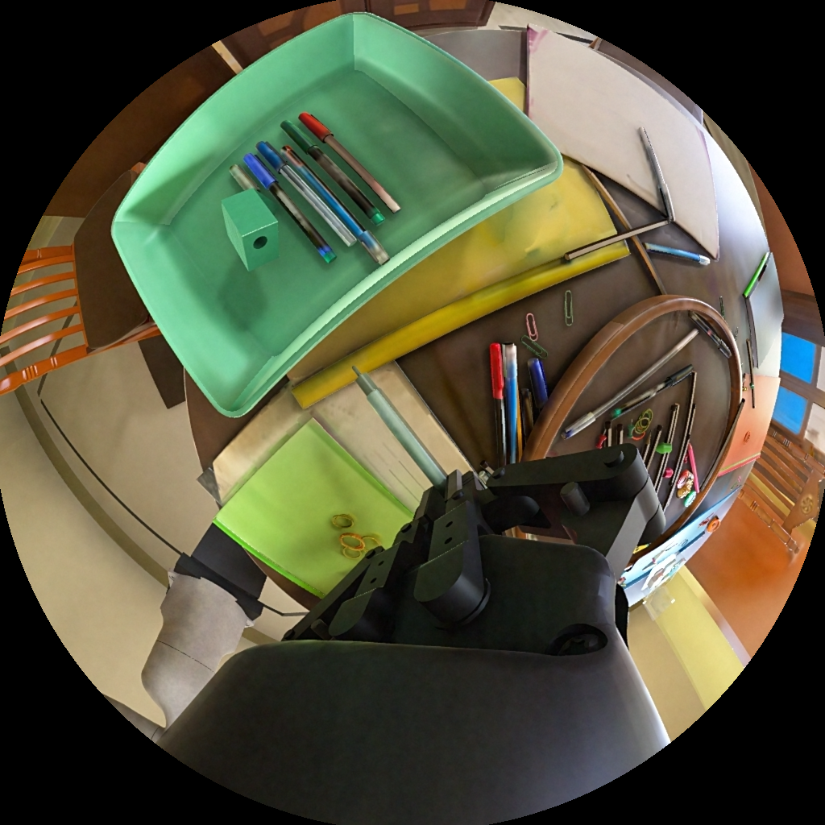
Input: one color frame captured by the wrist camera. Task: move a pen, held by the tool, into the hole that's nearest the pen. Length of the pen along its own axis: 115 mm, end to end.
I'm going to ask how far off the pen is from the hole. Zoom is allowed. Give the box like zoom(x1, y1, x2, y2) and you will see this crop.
zoom(190, 180, 430, 420)
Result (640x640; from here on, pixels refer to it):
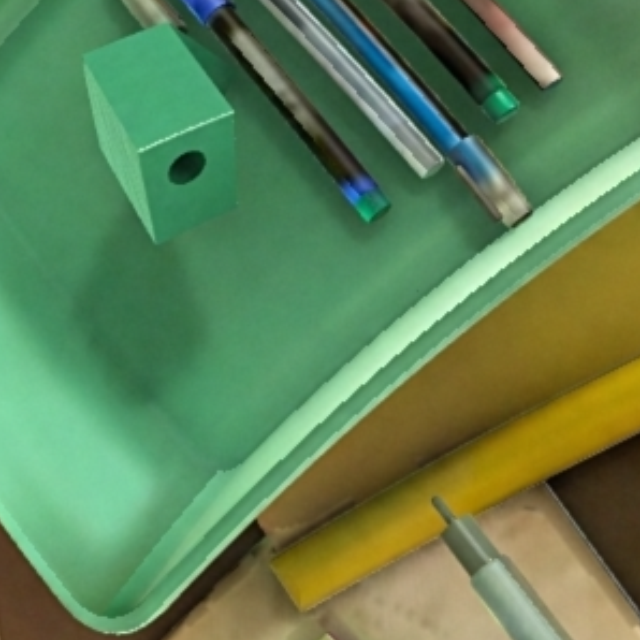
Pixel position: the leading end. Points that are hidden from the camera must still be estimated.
(433, 496)
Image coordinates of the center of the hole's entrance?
(187, 167)
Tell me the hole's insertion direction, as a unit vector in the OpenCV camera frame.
[-0.59, -0.81, -0.03]
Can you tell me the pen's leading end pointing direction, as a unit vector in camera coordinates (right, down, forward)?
[-0.61, -0.79, 0.02]
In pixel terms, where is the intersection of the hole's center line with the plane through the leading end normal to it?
(413, 500)
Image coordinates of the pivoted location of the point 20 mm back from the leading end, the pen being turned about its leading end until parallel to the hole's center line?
(491, 576)
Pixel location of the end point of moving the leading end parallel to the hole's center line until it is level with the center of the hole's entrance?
(210, 176)
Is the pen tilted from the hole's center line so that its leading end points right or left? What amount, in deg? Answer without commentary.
left, 1 deg
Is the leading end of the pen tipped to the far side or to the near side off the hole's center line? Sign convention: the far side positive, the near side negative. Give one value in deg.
3
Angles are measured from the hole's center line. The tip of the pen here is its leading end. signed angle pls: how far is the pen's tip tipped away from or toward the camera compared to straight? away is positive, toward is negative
+3°
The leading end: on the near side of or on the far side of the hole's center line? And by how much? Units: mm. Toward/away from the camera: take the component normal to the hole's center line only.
far side, 8 mm
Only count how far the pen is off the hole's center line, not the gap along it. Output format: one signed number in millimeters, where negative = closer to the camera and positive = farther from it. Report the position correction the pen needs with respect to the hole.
-8
